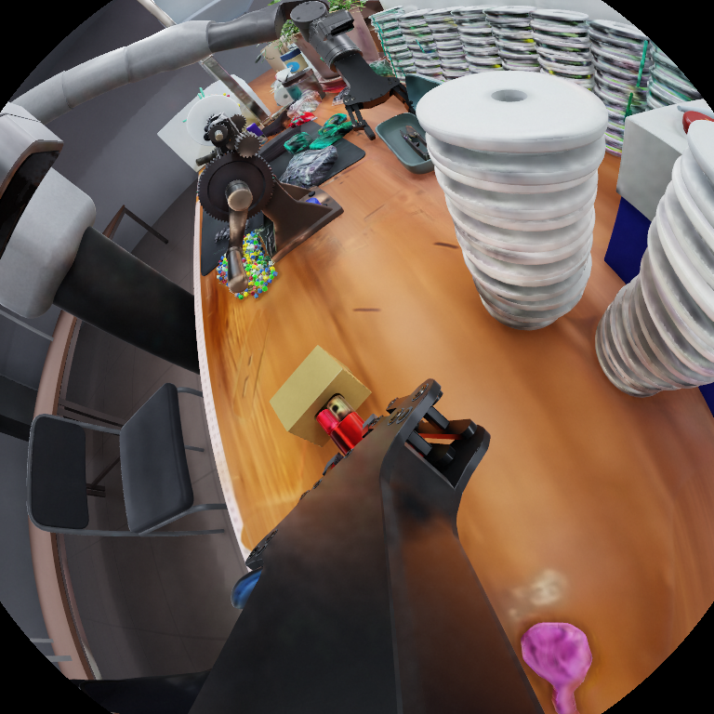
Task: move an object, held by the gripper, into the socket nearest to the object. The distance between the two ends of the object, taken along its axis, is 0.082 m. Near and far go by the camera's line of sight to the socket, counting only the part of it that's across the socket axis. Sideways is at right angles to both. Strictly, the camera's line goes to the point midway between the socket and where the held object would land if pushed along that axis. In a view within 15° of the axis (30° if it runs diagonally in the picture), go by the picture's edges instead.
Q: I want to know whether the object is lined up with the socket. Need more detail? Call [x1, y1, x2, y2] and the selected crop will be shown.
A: [280, 360, 380, 460]
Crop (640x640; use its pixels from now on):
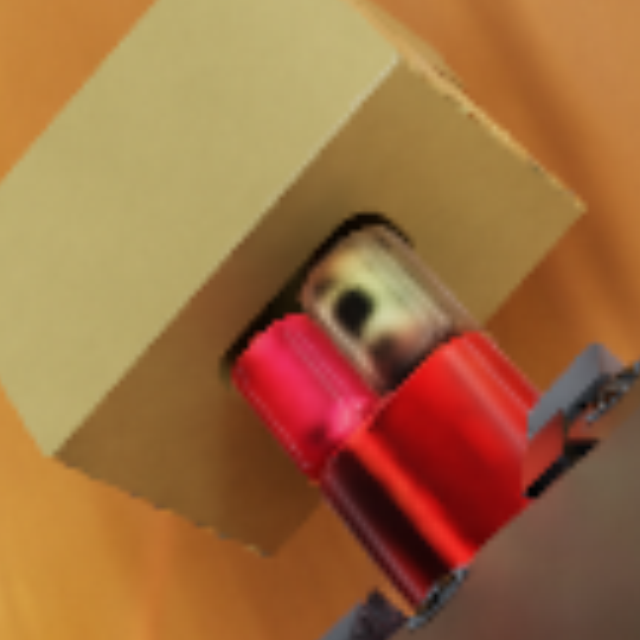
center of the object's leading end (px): (313, 305)
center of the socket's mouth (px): (318, 312)
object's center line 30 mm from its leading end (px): (490, 518)
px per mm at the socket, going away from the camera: 7.0
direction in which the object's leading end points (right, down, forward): [-0.56, -0.51, 0.65]
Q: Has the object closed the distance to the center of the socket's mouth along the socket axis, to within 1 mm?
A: yes
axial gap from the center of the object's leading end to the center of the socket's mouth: 0.8 mm
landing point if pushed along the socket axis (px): (309, 301)
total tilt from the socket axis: 5°
